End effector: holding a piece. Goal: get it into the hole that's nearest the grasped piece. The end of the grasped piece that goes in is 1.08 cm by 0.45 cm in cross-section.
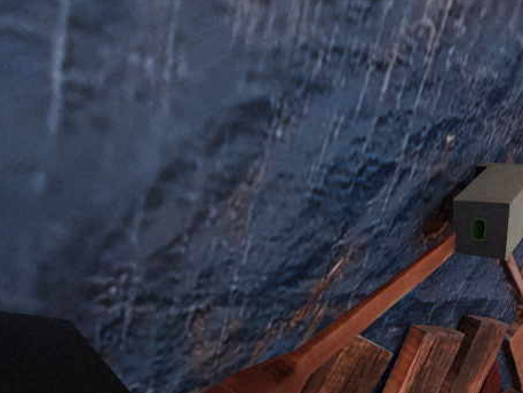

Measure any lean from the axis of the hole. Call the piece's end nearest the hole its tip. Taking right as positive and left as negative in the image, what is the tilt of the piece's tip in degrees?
7°

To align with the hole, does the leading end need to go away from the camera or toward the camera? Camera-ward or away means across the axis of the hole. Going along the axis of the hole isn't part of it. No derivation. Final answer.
Away

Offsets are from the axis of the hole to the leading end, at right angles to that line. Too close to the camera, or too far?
Too close.

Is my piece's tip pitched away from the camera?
No.

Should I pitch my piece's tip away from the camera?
Yes.
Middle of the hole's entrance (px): [478, 229]
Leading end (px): [454, 241]
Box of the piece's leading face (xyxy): [452, 232, 455, 251]
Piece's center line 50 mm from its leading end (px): [387, 293]
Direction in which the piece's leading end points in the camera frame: [0.81, -0.46, 0.36]
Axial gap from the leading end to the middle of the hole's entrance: 34.9 mm
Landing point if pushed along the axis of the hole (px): [482, 211]
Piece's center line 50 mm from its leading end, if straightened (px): [403, 297]
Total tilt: 8 degrees
